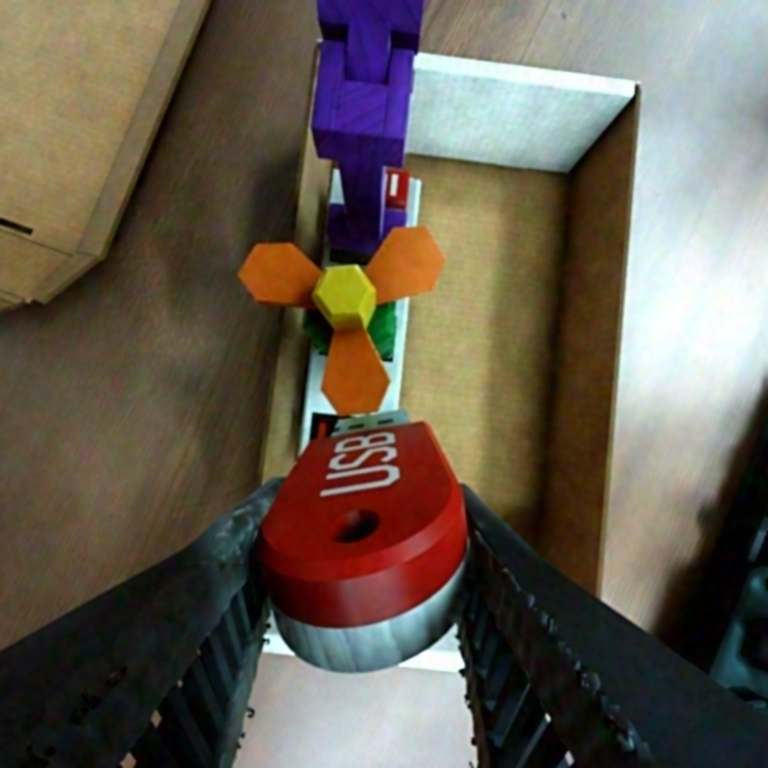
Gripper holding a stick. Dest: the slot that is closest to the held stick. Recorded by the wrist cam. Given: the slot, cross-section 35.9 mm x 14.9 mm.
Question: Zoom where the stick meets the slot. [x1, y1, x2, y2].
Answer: [180, 290, 500, 610]
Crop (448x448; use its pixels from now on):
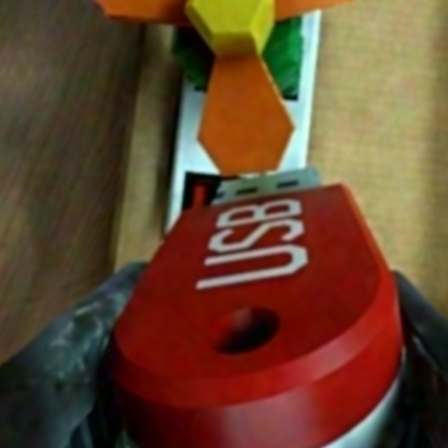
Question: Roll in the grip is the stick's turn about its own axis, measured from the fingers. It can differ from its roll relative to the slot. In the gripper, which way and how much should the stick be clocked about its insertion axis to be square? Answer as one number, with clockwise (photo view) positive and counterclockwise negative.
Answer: 12.2°
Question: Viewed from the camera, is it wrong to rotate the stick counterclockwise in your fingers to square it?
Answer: Yes
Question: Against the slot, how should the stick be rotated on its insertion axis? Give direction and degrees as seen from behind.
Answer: Clockwise 16.0°
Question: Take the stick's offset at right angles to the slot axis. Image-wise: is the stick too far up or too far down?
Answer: Too far up
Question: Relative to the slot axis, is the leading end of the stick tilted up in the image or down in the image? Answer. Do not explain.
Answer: up
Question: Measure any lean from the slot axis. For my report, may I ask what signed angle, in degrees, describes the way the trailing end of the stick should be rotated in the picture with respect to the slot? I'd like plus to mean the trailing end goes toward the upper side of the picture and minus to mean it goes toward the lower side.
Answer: +12.5°
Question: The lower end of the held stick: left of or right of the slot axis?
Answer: right
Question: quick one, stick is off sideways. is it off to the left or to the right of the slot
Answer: to the right
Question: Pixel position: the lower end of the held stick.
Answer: (271, 190)
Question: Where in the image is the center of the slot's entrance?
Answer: (234, 203)
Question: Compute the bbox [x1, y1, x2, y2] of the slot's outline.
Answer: [184, 175, 284, 230]
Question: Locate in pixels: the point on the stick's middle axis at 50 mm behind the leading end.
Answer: (267, 251)
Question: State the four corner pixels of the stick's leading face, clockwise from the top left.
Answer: (222, 181), (315, 165), (321, 198), (228, 214)
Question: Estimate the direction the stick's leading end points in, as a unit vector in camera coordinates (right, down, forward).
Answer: [-0.01, -0.17, 0.98]
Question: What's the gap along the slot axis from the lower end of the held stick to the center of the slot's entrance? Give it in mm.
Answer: Hard to tell from nearly end-on: probably 18 to 38 mm. A side view would help.
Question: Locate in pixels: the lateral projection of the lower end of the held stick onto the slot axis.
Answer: (228, 210)
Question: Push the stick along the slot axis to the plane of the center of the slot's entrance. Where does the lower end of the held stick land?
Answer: (272, 184)
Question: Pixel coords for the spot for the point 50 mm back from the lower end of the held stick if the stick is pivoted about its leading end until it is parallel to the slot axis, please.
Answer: (269, 207)
